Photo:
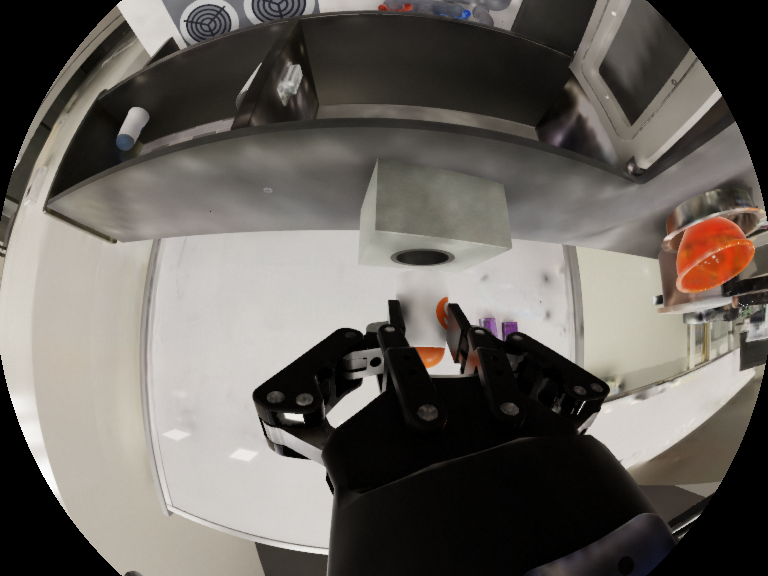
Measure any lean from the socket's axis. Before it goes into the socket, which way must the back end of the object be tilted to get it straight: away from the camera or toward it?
The back end must be tilted 5° away from the camera.

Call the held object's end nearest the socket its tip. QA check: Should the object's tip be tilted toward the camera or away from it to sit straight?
The tip should be tilted 5° toward the camera.

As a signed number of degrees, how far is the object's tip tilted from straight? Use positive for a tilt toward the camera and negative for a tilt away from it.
-5°

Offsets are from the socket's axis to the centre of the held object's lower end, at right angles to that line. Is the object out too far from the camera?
No

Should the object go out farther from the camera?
Yes
